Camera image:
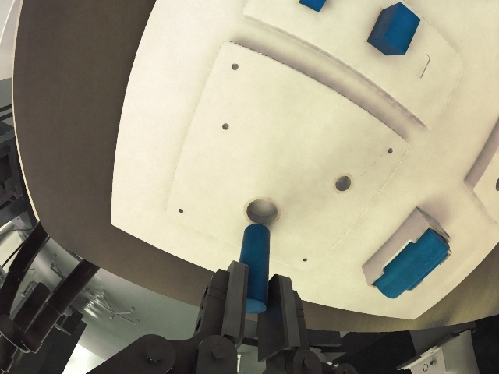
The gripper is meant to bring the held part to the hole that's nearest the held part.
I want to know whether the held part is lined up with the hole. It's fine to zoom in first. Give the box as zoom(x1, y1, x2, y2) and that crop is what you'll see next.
zoom(190, 180, 350, 340)
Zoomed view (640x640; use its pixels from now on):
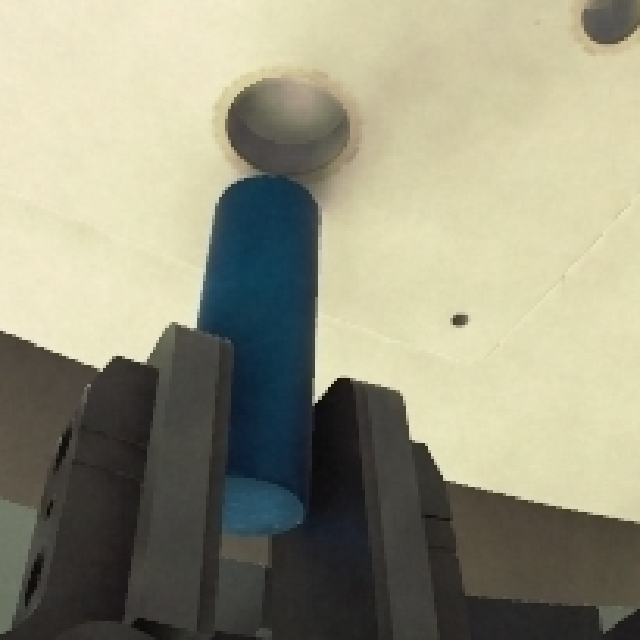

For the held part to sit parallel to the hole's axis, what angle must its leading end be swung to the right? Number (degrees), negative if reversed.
0.8

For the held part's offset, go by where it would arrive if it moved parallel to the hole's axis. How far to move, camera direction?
12 mm toward the camera.

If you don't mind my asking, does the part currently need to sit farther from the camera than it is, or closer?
closer

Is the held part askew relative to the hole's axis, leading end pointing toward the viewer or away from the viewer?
Toward

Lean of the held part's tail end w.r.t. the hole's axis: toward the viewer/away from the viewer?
Away
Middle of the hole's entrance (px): [287, 129]
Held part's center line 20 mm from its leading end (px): [258, 315]
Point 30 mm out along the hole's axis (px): [273, 275]
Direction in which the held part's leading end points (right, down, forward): [0.09, -0.51, 0.85]
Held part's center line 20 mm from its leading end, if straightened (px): [256, 312]
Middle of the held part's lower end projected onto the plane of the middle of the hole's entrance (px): [270, 188]
